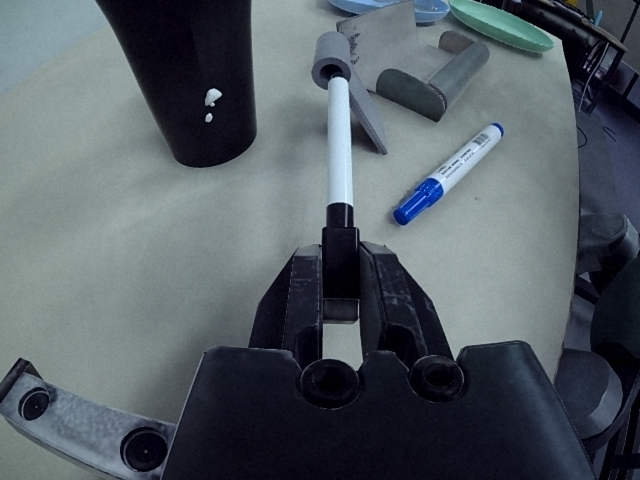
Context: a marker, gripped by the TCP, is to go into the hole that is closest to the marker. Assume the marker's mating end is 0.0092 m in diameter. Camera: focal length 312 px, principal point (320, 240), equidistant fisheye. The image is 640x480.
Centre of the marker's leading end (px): (338, 77)
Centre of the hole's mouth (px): (331, 74)
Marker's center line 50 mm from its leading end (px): (339, 159)
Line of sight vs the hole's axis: 27°
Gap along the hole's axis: 7.5 mm
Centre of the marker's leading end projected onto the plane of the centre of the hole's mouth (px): (338, 71)
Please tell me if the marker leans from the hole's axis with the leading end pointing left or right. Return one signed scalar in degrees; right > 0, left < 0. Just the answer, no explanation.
-1
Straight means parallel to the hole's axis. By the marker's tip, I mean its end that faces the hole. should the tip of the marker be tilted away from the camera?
yes
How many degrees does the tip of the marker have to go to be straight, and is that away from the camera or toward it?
11°, away from the camera
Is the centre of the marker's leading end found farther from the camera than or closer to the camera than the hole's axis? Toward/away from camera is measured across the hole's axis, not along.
Closer
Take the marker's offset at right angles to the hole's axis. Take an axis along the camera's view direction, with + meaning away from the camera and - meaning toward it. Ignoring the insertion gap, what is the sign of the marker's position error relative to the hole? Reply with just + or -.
-
